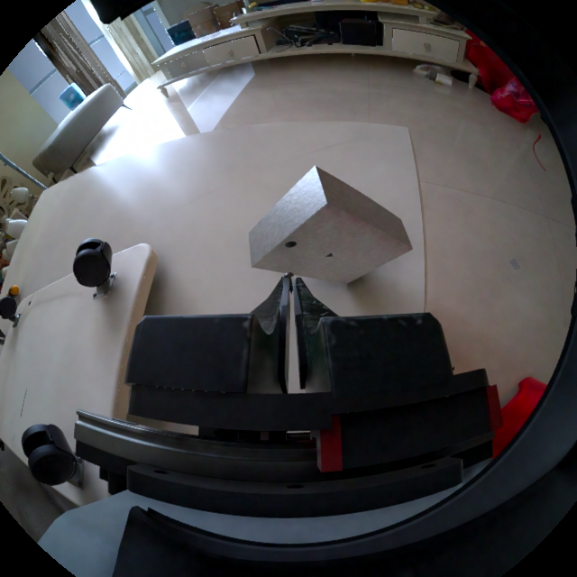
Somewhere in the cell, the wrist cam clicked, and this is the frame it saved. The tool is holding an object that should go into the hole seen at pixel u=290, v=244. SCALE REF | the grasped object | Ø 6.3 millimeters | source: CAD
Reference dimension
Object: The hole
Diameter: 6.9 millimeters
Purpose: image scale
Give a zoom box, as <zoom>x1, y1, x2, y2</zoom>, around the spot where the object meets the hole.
<zoom>240, 210, 340, 310</zoom>
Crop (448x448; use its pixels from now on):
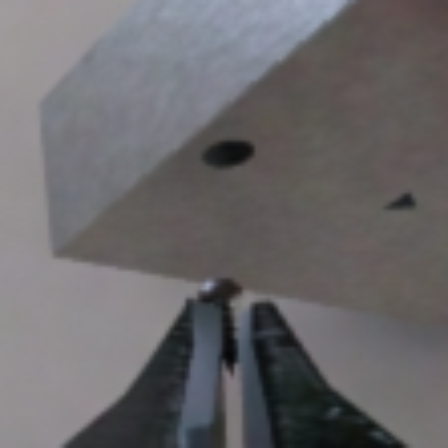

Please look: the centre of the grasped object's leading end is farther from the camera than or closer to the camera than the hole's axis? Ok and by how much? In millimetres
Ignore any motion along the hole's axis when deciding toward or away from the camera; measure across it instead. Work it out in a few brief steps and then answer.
Leading end at (217, 282), hole at (228, 154)
Gap along the axis ≈ 12.6 mm
Pushed straight in, it lands at (204, 200)
Its miss has a component of 42.0 px farther from the camera
Scale that way ≈ 3.65 px/mm
Offset = 42.0 / 3.65 = 11.5 mm
So: Farther, 11.5 mm
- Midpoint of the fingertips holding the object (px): (225, 295)
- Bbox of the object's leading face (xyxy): [194, 276, 240, 288]
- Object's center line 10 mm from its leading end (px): (229, 355)
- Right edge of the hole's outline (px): (254, 149)
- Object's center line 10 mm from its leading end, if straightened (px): (228, 351)
